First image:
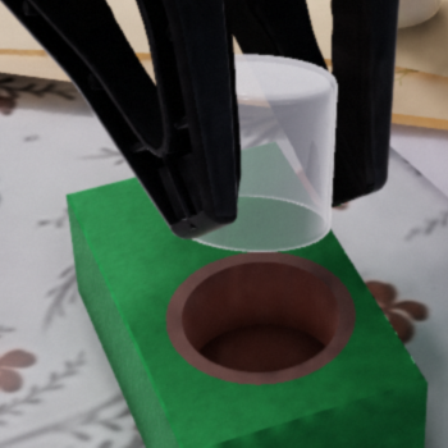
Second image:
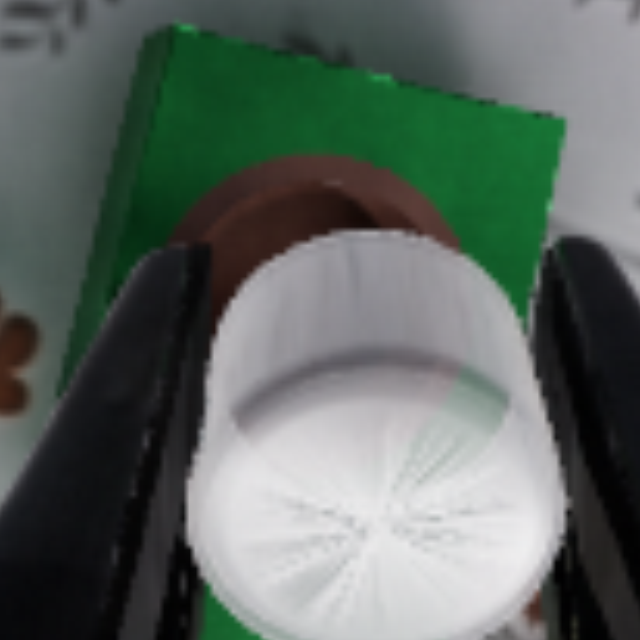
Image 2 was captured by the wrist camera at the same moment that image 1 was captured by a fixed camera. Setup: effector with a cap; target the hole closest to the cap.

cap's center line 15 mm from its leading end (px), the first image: [256, 135]
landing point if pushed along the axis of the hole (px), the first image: [254, 307]
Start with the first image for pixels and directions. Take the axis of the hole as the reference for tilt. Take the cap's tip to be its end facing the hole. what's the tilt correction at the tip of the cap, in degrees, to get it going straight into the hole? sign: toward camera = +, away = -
-20°
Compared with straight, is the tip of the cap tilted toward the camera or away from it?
The tip is tilted 20° toward the camera.
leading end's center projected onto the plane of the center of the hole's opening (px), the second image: [313, 339]
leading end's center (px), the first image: [251, 222]
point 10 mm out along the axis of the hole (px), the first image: [259, 271]
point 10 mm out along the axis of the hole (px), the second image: [342, 332]
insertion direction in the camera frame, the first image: [-0.01, 0.79, 0.62]
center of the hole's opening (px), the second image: [314, 317]
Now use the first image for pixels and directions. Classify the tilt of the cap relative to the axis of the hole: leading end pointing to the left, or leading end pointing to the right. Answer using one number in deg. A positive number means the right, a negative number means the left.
-5
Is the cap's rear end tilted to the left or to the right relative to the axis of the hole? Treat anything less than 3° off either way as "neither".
right
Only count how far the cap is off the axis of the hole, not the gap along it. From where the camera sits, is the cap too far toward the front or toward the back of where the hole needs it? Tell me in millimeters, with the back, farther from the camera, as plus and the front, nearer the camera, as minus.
+2.0 mm
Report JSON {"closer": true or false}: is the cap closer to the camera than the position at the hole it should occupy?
{"closer": false}
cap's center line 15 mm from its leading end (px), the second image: [373, 456]
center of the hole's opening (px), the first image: [260, 315]
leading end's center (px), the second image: [369, 374]
